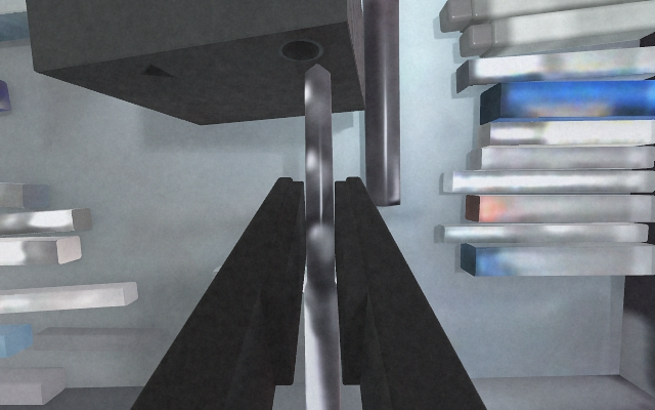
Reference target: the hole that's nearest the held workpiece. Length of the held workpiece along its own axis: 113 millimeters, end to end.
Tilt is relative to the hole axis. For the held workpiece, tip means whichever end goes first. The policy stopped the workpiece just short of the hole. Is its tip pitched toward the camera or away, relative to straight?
Its tip is pitched away from the camera.

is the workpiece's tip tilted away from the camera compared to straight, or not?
yes

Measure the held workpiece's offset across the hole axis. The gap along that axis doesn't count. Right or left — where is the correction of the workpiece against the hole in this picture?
Left

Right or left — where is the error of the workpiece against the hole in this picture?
Right

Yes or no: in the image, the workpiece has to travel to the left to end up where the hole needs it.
Yes
